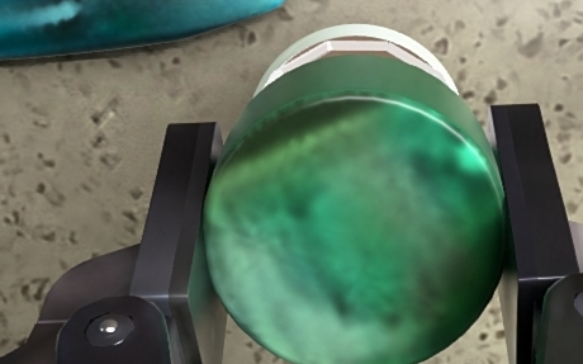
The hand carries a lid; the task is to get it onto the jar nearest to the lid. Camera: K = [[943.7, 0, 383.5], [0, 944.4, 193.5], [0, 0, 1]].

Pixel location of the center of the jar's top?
(357, 156)
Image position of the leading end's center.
(357, 193)
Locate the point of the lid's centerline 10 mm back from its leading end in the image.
(356, 220)
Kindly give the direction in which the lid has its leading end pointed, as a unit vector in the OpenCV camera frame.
[-0.01, -0.38, 0.93]
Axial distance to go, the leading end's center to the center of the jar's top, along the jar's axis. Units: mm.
Hard to tell when looking along the axis: about 0 to 9 mm. A side view would settle it.
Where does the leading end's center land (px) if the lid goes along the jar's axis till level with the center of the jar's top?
(357, 186)
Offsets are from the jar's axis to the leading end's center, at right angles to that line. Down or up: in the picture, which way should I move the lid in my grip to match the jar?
up
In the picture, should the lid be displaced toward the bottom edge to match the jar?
No
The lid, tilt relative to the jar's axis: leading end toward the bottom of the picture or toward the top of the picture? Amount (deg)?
up, 14 degrees
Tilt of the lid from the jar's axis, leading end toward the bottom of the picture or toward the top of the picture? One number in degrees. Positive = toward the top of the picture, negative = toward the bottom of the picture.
14
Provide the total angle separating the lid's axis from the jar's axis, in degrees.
14 degrees
